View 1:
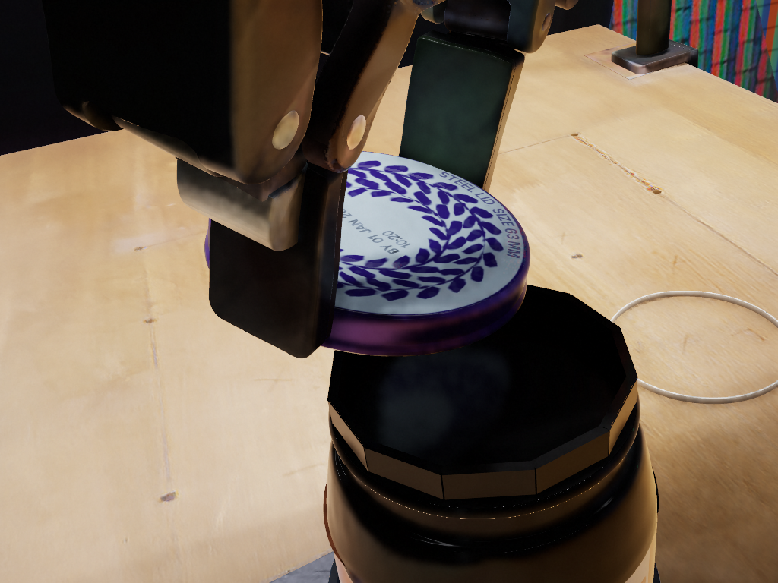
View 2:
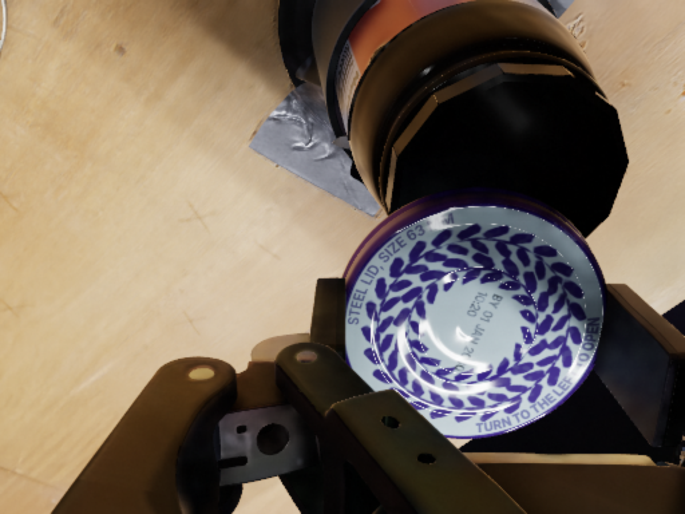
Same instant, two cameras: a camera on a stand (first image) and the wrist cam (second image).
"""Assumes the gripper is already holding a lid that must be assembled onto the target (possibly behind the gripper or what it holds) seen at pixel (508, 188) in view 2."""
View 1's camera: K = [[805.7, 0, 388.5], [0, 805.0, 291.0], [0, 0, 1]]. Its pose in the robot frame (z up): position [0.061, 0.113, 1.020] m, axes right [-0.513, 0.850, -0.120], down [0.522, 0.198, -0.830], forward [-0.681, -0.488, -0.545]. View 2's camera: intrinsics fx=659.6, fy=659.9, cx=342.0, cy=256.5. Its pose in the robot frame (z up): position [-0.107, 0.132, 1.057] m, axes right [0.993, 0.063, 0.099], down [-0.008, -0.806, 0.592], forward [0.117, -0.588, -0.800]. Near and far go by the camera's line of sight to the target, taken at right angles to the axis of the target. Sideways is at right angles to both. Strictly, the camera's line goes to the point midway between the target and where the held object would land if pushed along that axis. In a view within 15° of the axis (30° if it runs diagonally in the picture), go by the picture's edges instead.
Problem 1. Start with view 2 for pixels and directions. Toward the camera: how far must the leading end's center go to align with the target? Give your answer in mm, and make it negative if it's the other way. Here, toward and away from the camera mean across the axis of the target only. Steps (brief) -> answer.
View 2: leading end at (467, 314), target at (508, 188)
View 1: leading end at (368, 254), target at (477, 362)
Let g be the gap along the axis, d the offset away from view 2's camera, and s the offset to the right in view 2
s ≈ -22.2 mm
In view 2 it looks 22.3 mm out along the axis: 0.59 g + 0.8 d + 0.09 s = 22.3
In view 1 it looks 24.2 mm out along the axis: 0.78 g - 0.02 d - 0.62 s = 24.2
Solving: g = 13.9 mm, d = 20.1 mm
Final answer: 20.1
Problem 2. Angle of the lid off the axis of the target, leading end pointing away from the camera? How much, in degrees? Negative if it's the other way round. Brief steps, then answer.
If it were straight, the lid would be seen about 44° from end-on
It's seen about 29° from end-on
Its rear end leans 44 - 29 = 15° toward the camera, so its leading end points away from the camera
Final answer: 15
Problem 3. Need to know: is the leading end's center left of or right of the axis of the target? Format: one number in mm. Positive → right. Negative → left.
-22.2
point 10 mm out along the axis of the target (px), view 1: (474, 320)
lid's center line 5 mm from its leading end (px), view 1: (371, 233)
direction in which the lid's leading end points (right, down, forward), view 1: [-0.14, 0.81, 0.57]
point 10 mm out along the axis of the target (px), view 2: (521, 209)
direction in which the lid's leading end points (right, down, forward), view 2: [0.00, -0.38, 0.93]
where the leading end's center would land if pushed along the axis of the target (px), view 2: (454, 280)
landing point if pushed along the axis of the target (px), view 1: (376, 307)
